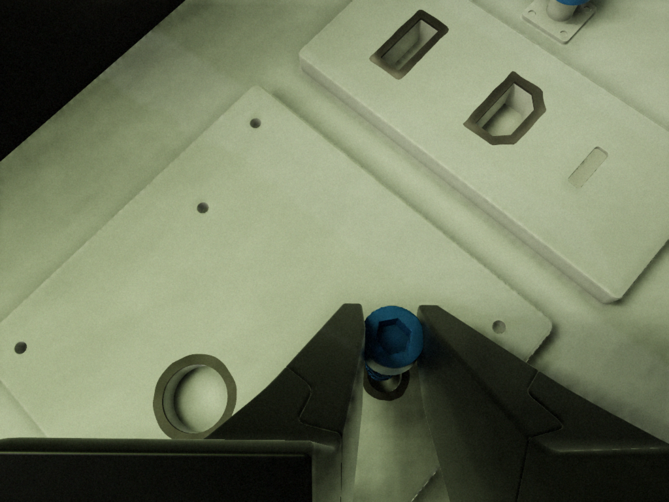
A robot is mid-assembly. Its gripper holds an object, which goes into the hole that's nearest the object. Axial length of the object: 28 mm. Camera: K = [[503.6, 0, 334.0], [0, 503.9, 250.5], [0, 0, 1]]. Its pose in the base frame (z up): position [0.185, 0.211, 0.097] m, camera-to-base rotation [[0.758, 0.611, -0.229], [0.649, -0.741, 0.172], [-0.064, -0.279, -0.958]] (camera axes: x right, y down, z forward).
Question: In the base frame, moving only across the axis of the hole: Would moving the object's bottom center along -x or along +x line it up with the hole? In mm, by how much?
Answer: 2.3 mm +x
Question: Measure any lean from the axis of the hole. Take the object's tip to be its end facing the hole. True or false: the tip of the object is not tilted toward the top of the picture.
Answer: True
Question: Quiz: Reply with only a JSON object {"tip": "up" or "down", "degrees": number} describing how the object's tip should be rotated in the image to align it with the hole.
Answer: {"tip": "up", "degrees": 8}
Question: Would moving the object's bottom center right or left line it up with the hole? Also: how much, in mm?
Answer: 0.9 mm right
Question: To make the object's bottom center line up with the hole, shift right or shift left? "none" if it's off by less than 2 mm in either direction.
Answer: none
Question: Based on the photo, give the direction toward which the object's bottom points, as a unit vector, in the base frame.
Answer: [0.04, -0.15, -0.99]
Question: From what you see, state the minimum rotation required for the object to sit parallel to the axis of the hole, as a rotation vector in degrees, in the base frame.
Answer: [8, 2, 0]
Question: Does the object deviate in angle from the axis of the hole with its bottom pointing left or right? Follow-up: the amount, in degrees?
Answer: 4° left
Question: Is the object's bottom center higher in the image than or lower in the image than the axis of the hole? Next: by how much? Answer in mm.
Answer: 2.4 mm higher
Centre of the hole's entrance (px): (384, 374)
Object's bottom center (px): (381, 364)
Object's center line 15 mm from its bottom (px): (386, 350)
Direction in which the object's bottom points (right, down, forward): [0.00, 0.41, 0.91]
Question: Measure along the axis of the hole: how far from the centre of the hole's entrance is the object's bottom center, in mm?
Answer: Can't tell exactly from nearly end-on: about 0 to 10 mm. A side view would help.
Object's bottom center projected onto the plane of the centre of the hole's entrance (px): (380, 364)
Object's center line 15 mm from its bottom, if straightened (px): (382, 359)
